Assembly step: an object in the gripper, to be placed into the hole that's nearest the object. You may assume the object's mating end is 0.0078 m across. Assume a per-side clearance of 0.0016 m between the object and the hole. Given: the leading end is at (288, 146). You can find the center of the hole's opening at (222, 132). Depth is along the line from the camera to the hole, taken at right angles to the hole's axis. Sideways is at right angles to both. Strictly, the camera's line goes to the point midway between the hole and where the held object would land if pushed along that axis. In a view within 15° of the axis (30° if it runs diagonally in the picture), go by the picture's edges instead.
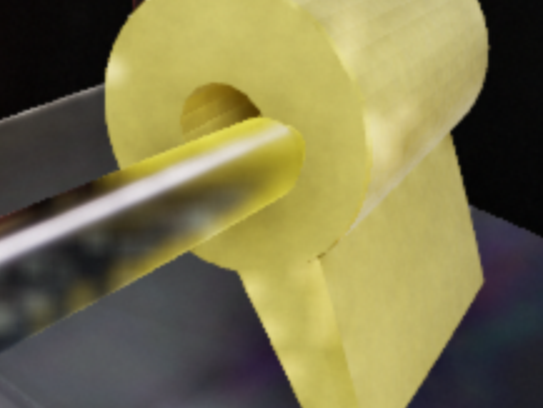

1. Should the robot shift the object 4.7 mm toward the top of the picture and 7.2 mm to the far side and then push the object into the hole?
Not yet. Swing the object's tail end 4° toward the bottom of the picture and 3° to the far side, pivoting on its leading end. Then make that move, and guide it straight in.
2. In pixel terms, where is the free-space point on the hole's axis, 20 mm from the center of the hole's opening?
(101, 199)
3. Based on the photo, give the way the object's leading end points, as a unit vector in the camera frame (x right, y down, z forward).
[0.64, -0.26, 0.72]
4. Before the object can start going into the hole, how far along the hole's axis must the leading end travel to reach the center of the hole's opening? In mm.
1.2 mm
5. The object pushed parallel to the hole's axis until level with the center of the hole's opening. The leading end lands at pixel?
(294, 142)
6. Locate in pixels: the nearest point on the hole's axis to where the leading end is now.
(217, 135)
